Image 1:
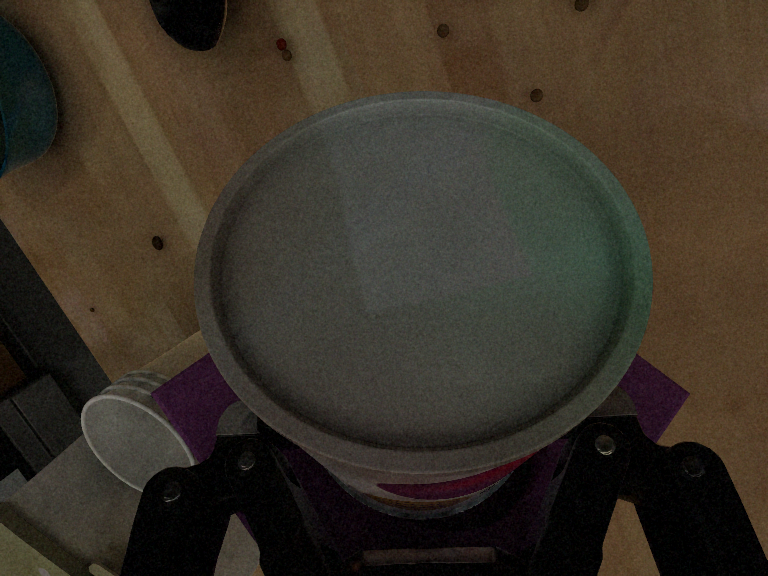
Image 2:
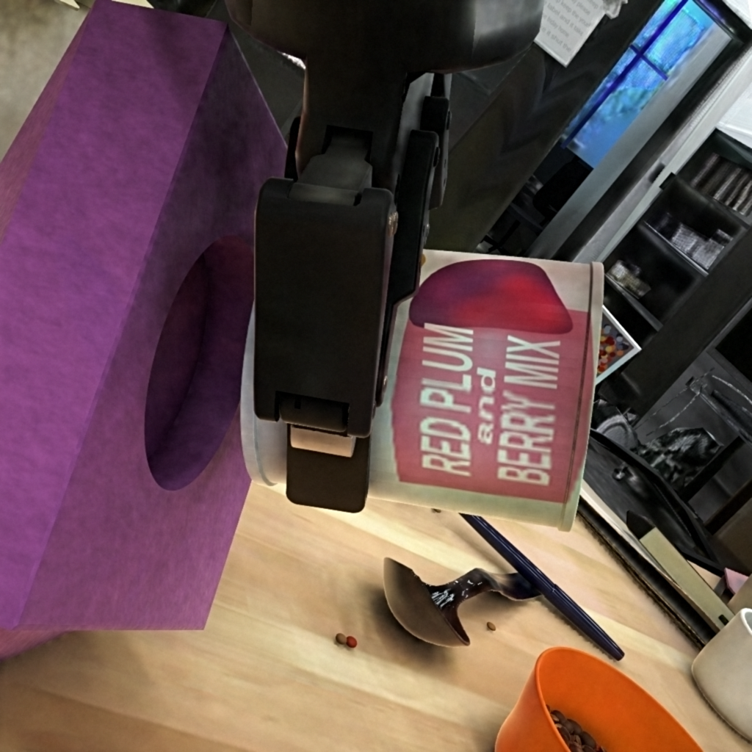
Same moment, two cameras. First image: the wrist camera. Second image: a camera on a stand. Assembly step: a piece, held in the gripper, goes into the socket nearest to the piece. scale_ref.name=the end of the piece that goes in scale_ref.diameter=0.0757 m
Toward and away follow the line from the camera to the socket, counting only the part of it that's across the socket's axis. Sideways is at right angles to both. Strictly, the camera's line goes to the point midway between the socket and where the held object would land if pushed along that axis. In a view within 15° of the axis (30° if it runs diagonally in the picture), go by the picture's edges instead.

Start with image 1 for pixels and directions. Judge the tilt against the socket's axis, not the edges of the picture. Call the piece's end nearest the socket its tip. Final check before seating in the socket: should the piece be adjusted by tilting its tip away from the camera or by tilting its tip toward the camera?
It should be adjusted by tilting its tip 7° toward the camera.
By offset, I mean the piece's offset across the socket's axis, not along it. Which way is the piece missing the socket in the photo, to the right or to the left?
It's missing it to the left.
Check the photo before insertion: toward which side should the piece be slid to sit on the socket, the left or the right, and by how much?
The right, 11.4 mm
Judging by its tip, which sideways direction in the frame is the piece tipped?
Right
